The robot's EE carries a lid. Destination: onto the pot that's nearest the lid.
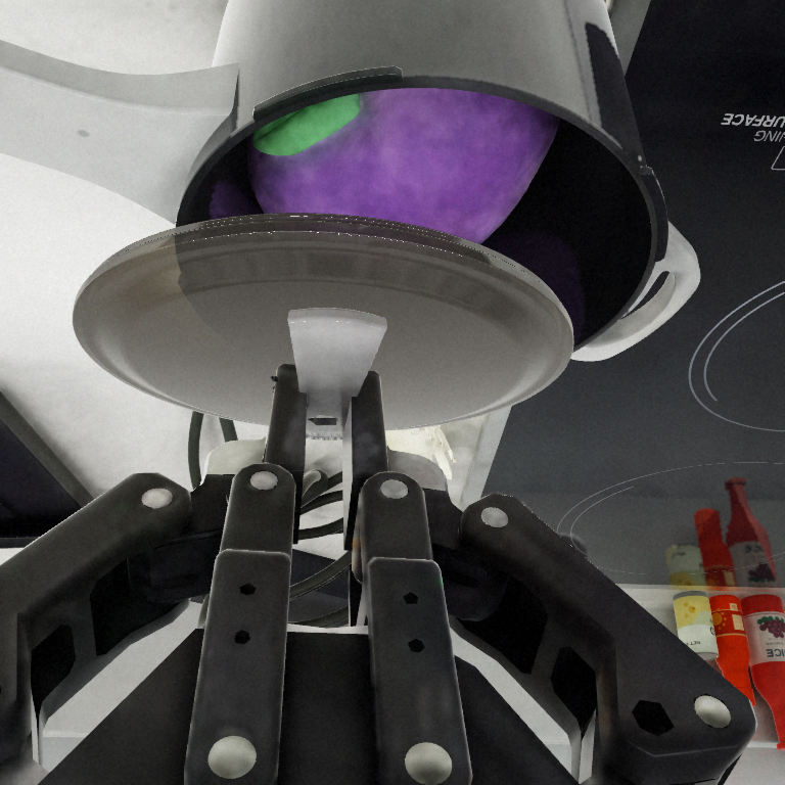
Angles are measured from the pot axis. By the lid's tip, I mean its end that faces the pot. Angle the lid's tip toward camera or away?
away

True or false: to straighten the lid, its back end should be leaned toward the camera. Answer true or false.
true

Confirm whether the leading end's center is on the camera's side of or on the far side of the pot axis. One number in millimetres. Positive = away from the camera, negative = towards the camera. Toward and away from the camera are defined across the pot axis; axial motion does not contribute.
4.8

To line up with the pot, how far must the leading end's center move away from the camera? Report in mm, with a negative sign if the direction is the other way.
-4.8
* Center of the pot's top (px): (415, 271)
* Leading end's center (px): (327, 337)
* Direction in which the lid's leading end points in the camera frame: [0.02, -0.94, 0.35]
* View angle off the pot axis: 52 degrees
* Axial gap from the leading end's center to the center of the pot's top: 16.6 mm
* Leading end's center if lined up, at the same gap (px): (416, 327)
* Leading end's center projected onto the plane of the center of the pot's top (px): (330, 281)
